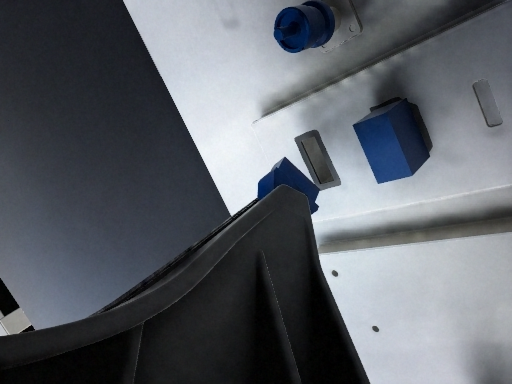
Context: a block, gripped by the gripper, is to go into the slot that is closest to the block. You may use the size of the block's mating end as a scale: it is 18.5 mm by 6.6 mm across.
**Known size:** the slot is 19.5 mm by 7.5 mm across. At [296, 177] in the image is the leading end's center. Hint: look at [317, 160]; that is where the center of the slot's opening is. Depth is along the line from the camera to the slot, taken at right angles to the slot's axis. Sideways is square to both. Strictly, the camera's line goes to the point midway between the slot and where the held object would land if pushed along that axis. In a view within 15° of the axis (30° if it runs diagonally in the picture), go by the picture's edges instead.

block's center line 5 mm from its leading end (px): [293, 185]
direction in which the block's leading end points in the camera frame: [0.35, -0.61, 0.70]
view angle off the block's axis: 40.9°
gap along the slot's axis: 14.8 mm
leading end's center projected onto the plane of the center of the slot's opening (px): [317, 162]
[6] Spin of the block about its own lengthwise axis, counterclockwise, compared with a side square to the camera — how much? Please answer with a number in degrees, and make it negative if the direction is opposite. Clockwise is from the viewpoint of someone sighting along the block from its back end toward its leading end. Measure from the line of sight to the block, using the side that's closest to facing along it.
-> -22.3
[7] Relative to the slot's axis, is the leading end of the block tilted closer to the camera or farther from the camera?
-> farther
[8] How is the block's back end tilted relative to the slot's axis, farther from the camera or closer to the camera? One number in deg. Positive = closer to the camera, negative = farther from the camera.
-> 4.8
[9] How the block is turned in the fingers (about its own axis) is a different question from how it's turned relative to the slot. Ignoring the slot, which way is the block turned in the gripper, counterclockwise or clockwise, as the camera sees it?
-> It's turned counterclockwise in the gripper.
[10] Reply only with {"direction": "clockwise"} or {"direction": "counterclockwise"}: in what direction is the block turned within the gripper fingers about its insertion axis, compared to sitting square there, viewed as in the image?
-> {"direction": "counterclockwise"}
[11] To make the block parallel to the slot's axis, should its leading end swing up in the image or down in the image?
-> down
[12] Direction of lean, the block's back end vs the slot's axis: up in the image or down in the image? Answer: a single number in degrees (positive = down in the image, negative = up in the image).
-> 18.1
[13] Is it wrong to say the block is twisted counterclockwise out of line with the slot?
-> No
